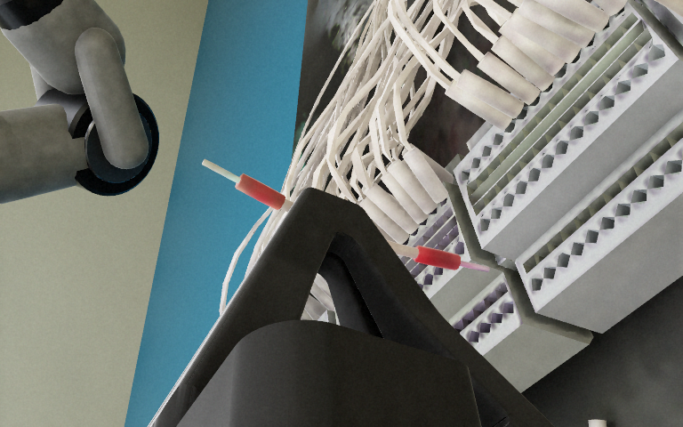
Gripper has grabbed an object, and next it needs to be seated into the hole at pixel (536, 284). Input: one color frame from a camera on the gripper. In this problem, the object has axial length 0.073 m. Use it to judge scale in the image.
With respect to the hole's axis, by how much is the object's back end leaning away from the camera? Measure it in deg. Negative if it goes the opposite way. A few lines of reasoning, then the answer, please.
Leading end at (488, 270)
50 mm back along its center line: (304, 201)
If it were straight, that would be at (309, 208)
The difference has a component of 8.3 px away from the camera
At about 1.83 px/mm, that's 8.3 / 1.83 = 4.5 mm
Its back end leans asin(4.5 / 50) = 5° that way, so its leading end points towards the camera
Answer: 5

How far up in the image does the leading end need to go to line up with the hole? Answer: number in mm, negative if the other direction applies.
0.5

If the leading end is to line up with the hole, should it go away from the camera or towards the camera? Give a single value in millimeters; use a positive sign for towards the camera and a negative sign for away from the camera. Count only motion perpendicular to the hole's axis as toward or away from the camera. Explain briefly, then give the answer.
Leading end at (488, 270), hole at (536, 284)
Gap along the axis ≈ 22.4 mm
Pushed straight in, it lands at (553, 292)
Its miss has a component of 18.6 px towards the camera
Scale that way ≈ 2.8 px/mm
Offset = 18.6 / 2.8 = 6.6 mm
Answer: -6.6

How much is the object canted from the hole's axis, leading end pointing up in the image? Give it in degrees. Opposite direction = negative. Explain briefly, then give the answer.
Leading end at (488, 270)
50 mm back along its center line: (304, 201)
If it were straight, that would be at (309, 208)
The difference has a component of 5.0 px up in the image
At about 4.7 px/mm, that's 5.0 / 4.7 = 1.1 mm
Its back end leans asin(1.1 / 50) = 1° that way, so its leading end points down in the image
Answer: -1

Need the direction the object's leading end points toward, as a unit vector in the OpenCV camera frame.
[0.88, 0.33, 0.35]
